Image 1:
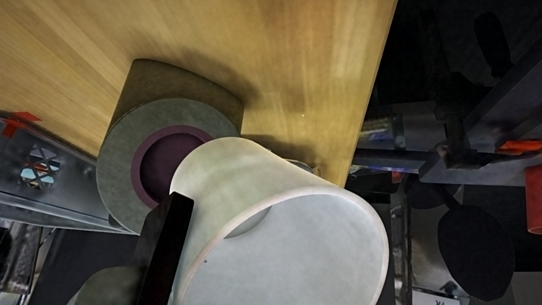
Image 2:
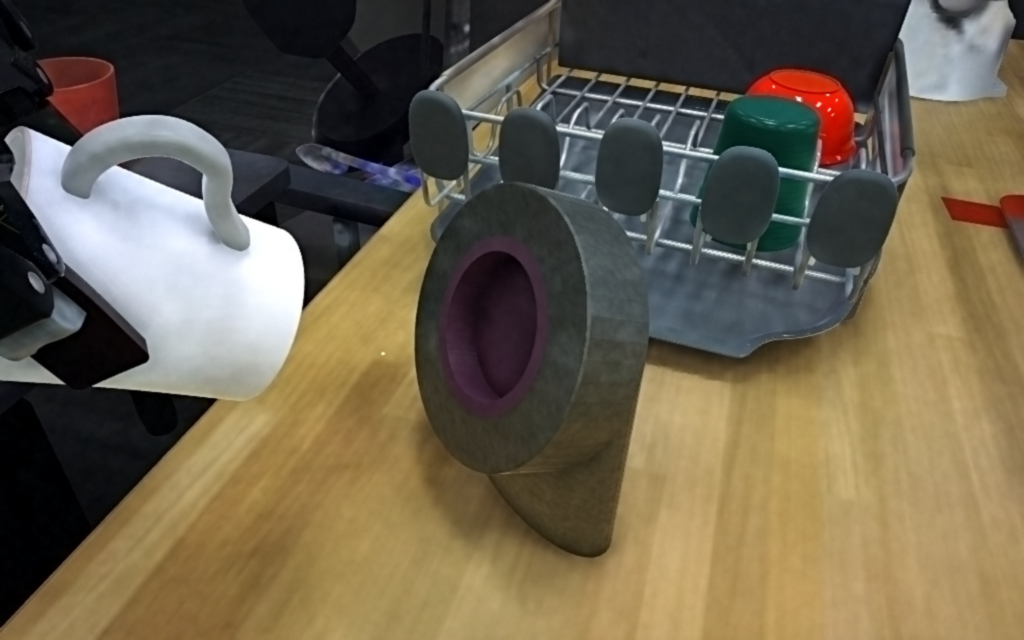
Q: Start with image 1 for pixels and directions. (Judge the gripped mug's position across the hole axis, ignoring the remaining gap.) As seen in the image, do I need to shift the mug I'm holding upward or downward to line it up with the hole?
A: downward
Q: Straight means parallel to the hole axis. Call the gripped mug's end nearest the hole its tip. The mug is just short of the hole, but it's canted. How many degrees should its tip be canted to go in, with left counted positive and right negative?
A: +6°
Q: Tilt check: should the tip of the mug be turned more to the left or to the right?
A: left
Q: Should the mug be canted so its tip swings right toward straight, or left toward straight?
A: Left
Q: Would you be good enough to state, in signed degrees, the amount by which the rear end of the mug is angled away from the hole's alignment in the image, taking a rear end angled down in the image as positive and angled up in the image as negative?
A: +8°
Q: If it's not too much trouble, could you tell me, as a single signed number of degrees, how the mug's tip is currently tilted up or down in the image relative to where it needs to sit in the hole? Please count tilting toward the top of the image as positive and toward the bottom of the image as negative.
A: +8°
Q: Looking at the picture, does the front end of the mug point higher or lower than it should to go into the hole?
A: higher
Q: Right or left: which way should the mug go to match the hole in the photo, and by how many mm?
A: Left, 7.3 mm
